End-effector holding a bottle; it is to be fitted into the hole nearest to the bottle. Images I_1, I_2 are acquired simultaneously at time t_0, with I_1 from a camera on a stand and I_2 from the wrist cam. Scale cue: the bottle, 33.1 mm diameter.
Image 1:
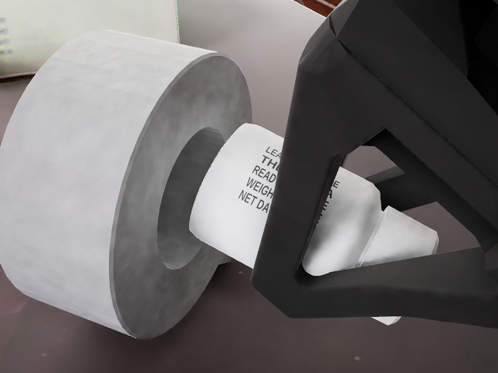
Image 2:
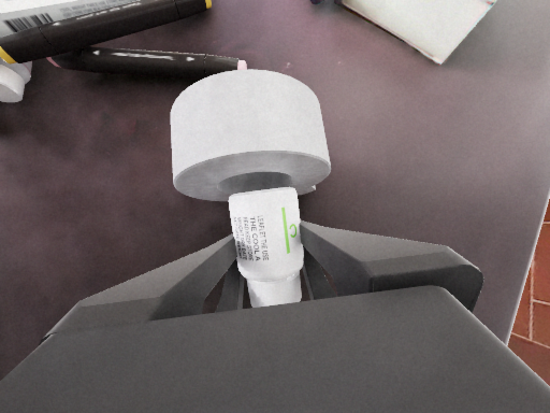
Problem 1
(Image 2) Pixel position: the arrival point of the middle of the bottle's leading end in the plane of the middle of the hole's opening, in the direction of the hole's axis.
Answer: (260, 180)

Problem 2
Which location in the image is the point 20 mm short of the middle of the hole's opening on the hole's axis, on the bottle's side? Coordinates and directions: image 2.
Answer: (260, 222)

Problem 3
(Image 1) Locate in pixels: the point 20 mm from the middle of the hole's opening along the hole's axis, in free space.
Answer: (264, 219)

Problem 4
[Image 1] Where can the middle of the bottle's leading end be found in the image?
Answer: (217, 176)

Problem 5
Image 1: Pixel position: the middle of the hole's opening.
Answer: (195, 198)

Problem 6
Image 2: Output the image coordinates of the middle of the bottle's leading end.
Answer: (262, 190)

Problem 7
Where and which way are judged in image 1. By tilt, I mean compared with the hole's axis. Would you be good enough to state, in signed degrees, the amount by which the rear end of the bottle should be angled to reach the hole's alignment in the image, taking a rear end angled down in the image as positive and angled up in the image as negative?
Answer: -12°

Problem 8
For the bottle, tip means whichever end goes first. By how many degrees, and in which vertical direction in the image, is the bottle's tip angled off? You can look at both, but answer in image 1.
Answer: 12° up

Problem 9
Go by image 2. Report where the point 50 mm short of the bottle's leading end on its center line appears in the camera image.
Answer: (274, 288)

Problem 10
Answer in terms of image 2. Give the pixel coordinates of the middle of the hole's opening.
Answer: (255, 184)

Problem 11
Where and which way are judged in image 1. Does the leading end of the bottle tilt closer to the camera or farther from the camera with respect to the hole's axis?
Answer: Closer

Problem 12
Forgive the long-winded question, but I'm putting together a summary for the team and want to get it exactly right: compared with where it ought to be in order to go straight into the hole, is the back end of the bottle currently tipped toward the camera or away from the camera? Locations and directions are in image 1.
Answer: Away

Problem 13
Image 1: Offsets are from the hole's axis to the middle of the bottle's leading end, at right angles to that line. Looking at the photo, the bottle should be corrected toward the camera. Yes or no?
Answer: No

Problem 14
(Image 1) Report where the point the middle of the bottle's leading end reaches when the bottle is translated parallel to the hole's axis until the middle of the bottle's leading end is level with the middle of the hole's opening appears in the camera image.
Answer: (200, 171)

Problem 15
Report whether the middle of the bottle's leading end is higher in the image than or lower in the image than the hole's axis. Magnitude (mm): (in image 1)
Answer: Higher, 7.2 mm

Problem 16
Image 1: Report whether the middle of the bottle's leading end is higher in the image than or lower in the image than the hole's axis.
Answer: Higher

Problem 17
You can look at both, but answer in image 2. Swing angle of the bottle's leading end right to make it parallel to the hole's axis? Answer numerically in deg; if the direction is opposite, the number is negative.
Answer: 1
